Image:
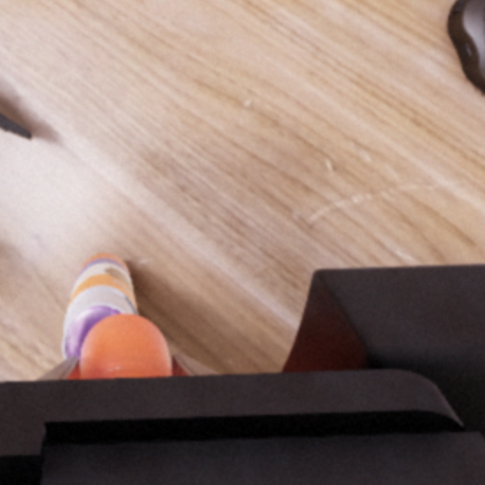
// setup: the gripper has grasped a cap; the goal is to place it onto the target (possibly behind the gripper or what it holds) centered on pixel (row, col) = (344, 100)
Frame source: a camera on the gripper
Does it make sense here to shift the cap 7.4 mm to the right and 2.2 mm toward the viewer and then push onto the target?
Not yet. That move goes the wrong way. Tilt the cap's back end 13° toward the viewer, pivoting on its leading end. Shift the cap 7.4 mm to the left and 2.2 mm toward the viewer. Then slide it straight on.
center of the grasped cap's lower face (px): (124, 357)
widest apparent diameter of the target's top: 86 px
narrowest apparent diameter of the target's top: 77 px
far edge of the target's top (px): (101, 388)
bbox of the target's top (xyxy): [62, 302, 139, 388]
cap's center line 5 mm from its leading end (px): (125, 367)
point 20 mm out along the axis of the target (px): (99, 369)
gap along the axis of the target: 4.7 mm
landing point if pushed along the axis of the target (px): (124, 352)
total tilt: 13°
